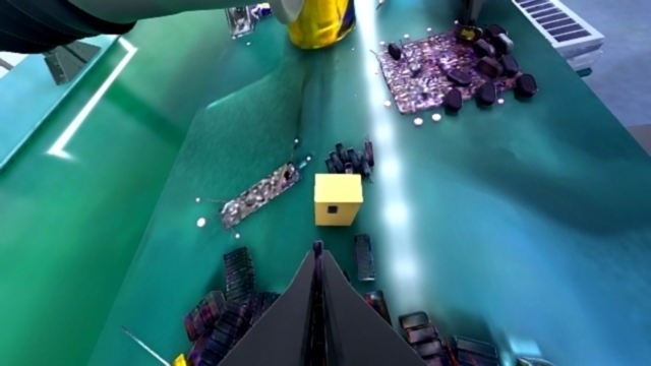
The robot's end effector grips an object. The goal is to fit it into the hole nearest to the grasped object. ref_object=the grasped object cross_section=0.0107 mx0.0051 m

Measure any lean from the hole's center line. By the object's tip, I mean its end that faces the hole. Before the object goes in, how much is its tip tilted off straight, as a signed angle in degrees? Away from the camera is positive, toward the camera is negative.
-6°
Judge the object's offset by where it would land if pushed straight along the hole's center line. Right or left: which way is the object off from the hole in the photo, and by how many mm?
Left, 7.9 mm
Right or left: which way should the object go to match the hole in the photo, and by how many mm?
Right, 7.9 mm
